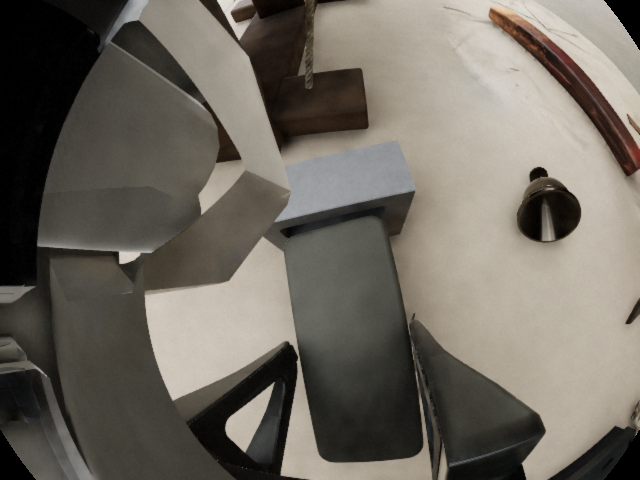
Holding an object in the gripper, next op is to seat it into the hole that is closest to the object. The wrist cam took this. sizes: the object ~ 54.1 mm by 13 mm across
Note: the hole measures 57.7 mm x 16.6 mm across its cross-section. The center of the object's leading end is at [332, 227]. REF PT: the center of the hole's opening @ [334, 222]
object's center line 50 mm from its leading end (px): [350, 325]
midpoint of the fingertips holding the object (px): [349, 342]
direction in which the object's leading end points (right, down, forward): [-0.16, -0.94, 0.29]
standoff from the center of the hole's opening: 3.2 mm
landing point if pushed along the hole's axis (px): [331, 222]
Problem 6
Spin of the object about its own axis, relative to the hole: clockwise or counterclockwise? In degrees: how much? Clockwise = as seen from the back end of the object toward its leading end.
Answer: counterclockwise, 8°
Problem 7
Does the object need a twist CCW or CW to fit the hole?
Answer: It needs an 8° twist CW.
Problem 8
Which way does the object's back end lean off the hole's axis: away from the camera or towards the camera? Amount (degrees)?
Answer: away, 1°
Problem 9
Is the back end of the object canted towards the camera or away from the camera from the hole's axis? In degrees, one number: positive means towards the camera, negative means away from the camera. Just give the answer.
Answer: -1
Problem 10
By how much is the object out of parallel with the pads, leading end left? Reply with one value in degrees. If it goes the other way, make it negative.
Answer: 1
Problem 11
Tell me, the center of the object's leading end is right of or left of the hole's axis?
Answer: left
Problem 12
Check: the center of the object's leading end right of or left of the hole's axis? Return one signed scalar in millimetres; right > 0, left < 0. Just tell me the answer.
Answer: -1.7
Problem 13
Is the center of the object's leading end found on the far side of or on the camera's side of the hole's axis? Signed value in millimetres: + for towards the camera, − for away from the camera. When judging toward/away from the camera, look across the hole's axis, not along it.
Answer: 2.0
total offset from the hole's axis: 2.6 mm
